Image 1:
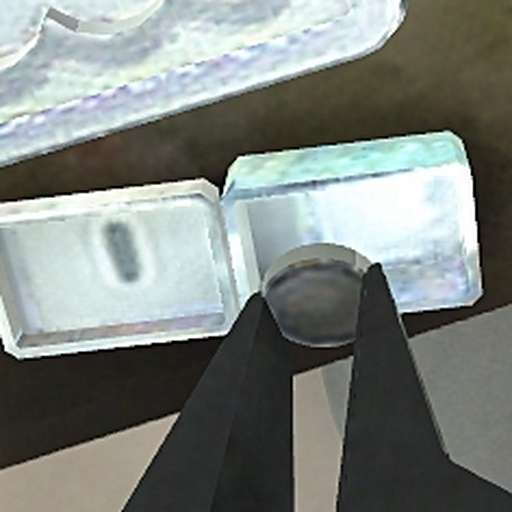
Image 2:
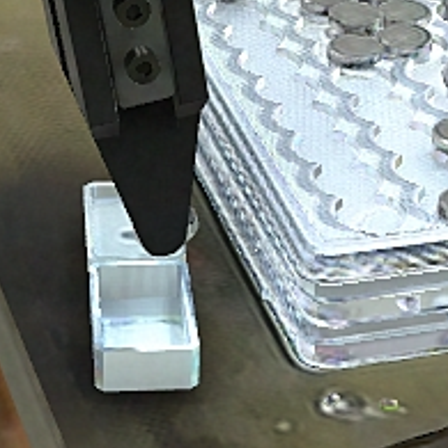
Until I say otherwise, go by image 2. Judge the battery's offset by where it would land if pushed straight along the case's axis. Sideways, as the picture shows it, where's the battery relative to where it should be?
Too far right

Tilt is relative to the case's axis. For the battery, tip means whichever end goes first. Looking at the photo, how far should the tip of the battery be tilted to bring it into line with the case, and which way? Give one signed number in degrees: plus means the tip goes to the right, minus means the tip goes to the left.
-11°

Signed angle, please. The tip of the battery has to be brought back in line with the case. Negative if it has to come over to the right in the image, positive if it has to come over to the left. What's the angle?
11°

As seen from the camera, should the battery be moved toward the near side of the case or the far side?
near
